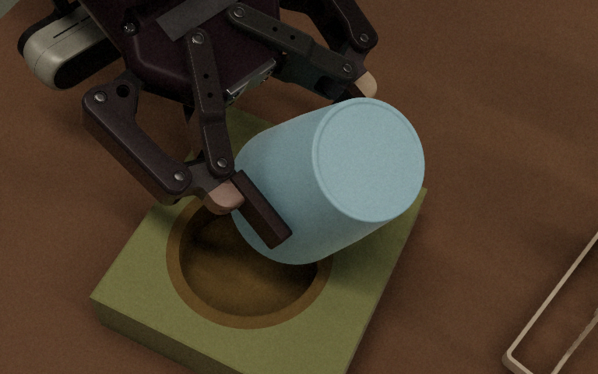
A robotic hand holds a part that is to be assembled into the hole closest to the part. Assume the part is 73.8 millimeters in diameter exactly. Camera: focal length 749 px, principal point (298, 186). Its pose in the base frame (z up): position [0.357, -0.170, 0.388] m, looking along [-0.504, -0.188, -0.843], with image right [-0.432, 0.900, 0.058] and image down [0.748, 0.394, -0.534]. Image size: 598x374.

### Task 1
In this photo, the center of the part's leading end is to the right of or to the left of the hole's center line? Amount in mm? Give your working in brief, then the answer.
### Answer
Bottom at (294, 194), hole at (250, 249)
Gap along the axis ≈ 19.2 mm
Pushed straight in, it lands at (292, 212)
Its miss has a component of 40.1 px to the right
Scale that way ≈ 1.88 px/mm
Offset = 40.1 / 1.88 = 21.3 mm
Answer: right, 21.3 mm

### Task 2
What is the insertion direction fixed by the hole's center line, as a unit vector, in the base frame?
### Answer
[0.00, 0.00, -1.00]

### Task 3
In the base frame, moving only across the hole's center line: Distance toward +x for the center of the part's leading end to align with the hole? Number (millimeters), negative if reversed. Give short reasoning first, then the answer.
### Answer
Move to the right ≈ -21.4 mm, along [-0.41, 0.91, 0.00]
Move further from the camera ≈ -23.7 mm, along [-0.91, -0.41, 0.00]
x: -21.4 × -0.41 + -23.7 × -0.91 = 30.3 mm
Answer: +30.3

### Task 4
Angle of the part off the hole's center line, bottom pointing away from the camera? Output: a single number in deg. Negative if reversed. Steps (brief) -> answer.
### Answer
Bottom at (294, 194)
50 mm back along its center line: (334, 175)
If it were straight, that would be at (300, 137)
The difference has a component of 28.8 px nearer to the camera
At about 1.78 px/mm, that's 28.8 / 1.78 = 16.2 mm
Its back end leans asin(16.2 / 50) = 19° that way, so its bottom points further from the camera
Answer: +19

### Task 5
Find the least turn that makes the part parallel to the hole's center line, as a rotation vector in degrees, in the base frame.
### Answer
[26, -10, 0]

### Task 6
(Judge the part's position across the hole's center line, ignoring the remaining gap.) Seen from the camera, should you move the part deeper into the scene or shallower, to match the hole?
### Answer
Shallower

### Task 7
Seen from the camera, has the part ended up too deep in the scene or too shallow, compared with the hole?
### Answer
Too deep

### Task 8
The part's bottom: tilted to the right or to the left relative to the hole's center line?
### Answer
left

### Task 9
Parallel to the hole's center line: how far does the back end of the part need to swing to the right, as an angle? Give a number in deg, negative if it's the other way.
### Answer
-20

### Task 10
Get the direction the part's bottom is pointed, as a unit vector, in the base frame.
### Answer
[-0.16, -0.44, -0.88]

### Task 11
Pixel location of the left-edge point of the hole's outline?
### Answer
(178, 245)

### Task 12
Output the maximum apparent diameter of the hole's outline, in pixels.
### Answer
142 px

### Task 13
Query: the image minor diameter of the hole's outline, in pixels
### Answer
127 px

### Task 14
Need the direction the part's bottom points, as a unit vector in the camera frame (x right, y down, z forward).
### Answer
[-0.38, 0.18, 0.91]

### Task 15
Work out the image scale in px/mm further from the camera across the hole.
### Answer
1.7

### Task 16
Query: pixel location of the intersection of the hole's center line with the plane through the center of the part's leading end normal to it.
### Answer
(250, 231)
